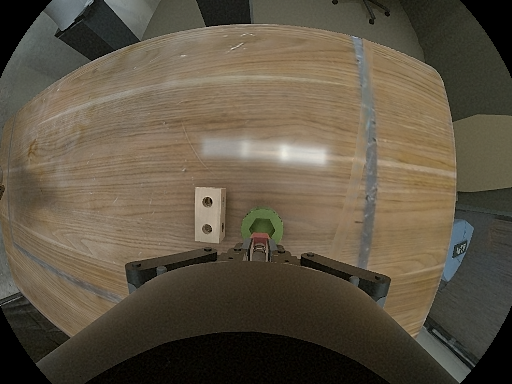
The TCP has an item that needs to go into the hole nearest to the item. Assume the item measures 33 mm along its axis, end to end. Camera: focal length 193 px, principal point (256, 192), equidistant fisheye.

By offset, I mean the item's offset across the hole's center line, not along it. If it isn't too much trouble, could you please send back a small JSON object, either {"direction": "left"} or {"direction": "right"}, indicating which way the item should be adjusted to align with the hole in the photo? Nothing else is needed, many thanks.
{"direction": "right"}
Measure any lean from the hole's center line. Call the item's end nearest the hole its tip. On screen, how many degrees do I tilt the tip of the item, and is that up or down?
5°, down
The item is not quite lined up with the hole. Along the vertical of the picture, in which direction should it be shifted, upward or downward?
Upward
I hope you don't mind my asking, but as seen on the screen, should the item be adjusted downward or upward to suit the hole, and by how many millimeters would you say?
Upward, 8.0 mm
